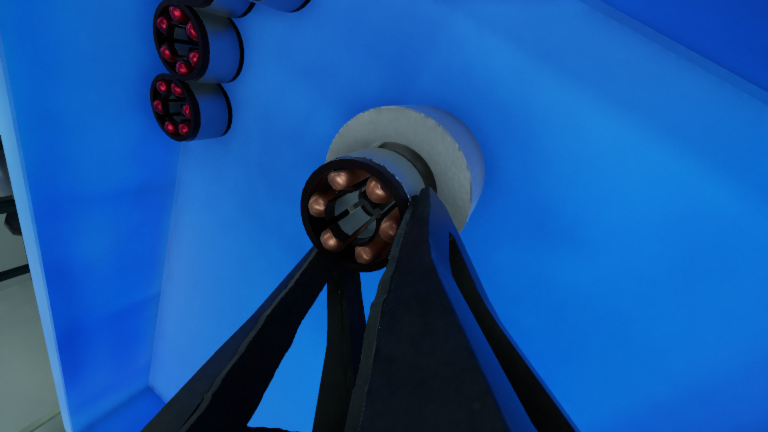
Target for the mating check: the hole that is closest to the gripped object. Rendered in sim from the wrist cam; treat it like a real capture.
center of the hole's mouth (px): x=389, y=190
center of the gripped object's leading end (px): x=381, y=196
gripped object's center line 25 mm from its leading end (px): x=349, y=220
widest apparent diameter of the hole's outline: 97 px
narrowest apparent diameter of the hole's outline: 85 px
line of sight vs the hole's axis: 28°
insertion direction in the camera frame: [0.42, -0.33, 0.85]
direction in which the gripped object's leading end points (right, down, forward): [0.35, -0.32, 0.88]
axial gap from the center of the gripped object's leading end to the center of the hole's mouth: 7 mm
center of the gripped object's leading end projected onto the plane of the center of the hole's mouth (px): x=389, y=191
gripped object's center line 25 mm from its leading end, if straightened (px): x=344, y=220
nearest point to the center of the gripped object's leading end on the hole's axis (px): x=381, y=196
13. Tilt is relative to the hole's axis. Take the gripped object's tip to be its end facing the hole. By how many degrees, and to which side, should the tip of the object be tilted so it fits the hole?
4° to the right
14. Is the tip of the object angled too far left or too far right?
Too far left
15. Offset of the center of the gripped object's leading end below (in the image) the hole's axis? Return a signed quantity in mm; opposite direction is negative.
0
